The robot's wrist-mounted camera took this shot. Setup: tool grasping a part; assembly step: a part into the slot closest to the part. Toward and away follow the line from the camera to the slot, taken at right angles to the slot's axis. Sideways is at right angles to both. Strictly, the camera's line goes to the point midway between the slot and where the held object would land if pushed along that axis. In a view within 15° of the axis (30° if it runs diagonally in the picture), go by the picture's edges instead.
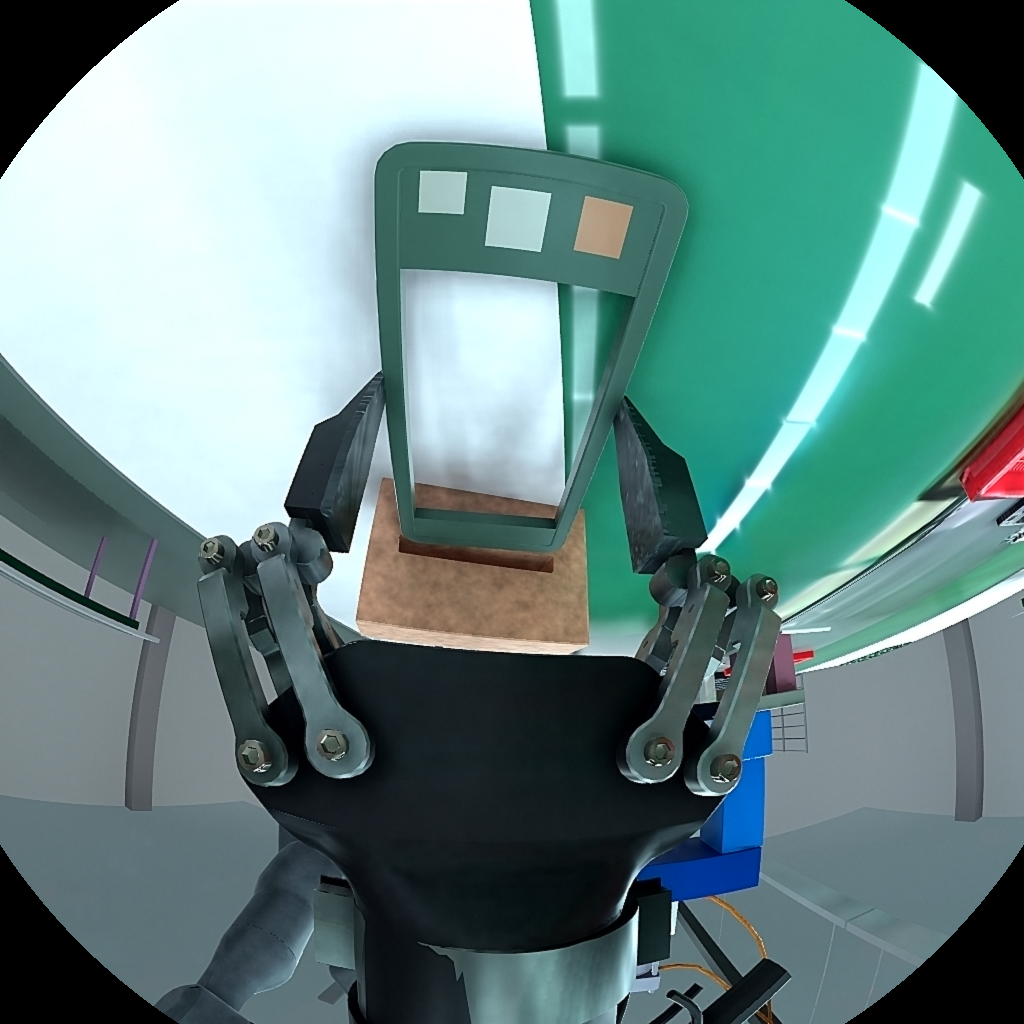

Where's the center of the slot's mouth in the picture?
[477, 554]

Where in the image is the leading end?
[482, 542]

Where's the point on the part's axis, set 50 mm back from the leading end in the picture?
[491, 473]

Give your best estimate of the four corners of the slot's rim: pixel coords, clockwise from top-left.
[399, 534], [553, 556], [553, 573], [396, 551]

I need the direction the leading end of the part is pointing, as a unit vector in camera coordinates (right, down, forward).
[-0.13, 0.60, 0.79]

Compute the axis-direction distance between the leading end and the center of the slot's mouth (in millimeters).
6.7 mm

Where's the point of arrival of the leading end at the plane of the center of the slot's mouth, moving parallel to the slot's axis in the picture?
[479, 548]

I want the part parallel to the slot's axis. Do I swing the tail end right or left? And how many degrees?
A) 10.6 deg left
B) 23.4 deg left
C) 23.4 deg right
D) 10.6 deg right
D

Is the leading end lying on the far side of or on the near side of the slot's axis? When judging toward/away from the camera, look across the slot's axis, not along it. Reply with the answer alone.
far side

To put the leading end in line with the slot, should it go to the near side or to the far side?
near side

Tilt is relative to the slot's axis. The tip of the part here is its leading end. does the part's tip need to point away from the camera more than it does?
yes
